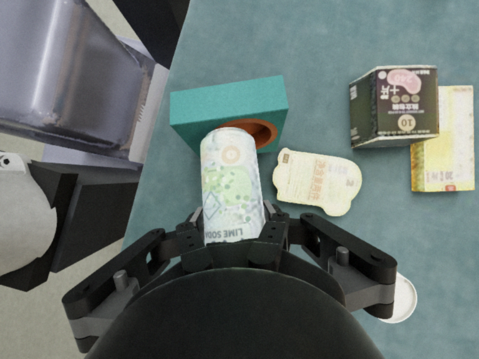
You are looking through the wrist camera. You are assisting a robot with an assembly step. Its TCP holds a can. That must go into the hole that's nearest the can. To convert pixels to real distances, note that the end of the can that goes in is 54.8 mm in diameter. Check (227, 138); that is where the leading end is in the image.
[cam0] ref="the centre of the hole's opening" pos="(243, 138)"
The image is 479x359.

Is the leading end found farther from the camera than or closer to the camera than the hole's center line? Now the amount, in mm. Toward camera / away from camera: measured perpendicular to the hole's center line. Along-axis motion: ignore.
Can't tell exactly from this view: probably between 17 mm closer and 7 mm closer. A closer look or another angle would help.
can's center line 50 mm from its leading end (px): (231, 185)
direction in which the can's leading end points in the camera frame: [-0.10, -0.97, 0.24]
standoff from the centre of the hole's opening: 4 mm
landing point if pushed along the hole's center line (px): (227, 134)
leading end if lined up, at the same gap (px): (243, 141)
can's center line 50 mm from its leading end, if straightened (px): (231, 185)
